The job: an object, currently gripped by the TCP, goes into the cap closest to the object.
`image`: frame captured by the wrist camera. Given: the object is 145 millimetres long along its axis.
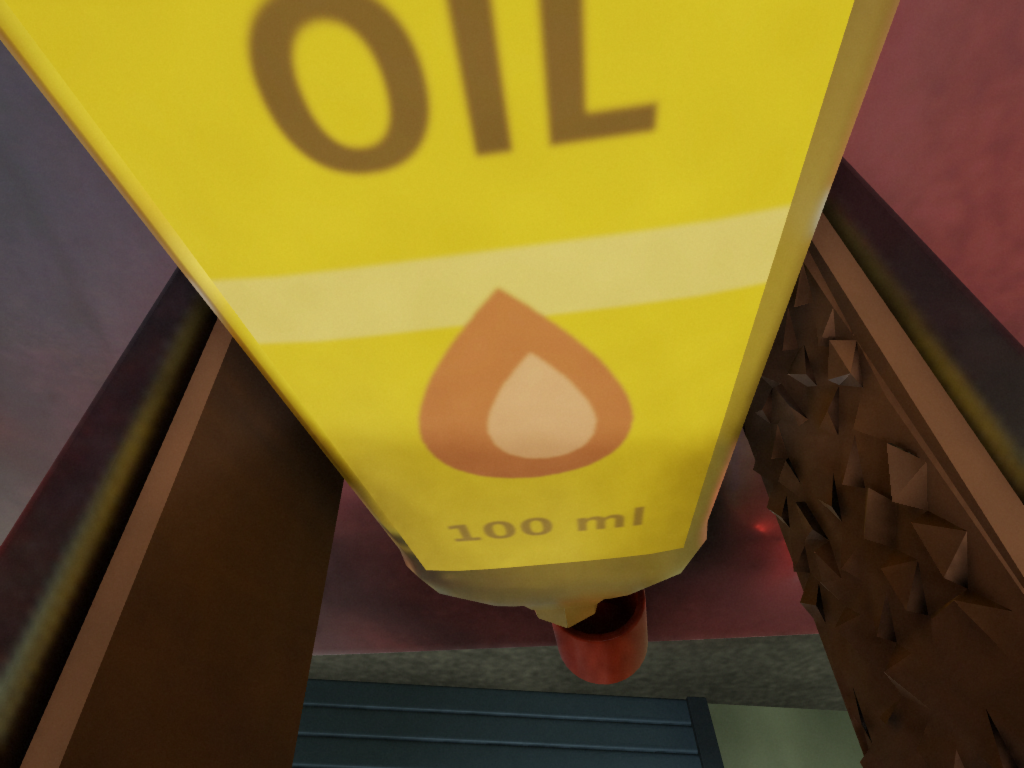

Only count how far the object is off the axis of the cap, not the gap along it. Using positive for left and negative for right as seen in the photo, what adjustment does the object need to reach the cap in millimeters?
-6 mm
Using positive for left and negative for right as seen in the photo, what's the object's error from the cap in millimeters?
+6 mm
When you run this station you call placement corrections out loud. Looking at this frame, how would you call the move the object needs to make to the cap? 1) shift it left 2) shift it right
2
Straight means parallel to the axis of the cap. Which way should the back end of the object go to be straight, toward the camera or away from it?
Away from the camera, by 16°.
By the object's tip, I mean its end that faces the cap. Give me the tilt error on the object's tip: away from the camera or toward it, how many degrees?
Away from the camera, 16°
